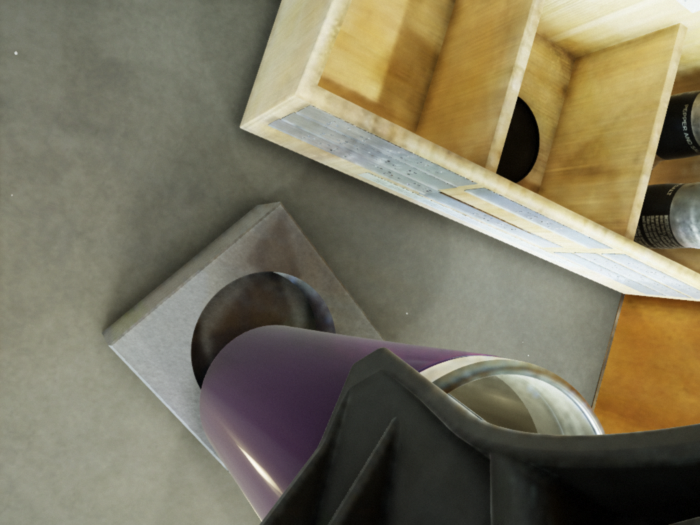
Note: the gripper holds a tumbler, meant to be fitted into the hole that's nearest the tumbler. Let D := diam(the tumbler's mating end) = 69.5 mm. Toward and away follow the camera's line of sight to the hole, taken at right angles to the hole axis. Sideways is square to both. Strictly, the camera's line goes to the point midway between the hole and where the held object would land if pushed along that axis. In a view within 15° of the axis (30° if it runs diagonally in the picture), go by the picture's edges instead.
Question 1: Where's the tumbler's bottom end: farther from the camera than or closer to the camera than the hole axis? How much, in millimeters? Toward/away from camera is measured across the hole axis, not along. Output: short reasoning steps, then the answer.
Leading end at (270, 396), hole at (267, 347)
Gap along the axis ≈ 5.7 mm
Pushed straight in, it lands at (266, 393)
Its miss has a component of 24.5 px farther from the camera
Scale that way ≈ 1.96 px/mm
Offset = 24.5 / 1.96 = 12.5 mm
Final answer: farther, 12.5 mm
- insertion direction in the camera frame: [-0.44, -0.04, 0.90]
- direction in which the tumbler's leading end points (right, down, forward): [-0.45, -0.02, 0.89]
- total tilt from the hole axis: 2 deg
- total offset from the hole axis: 22.3 mm
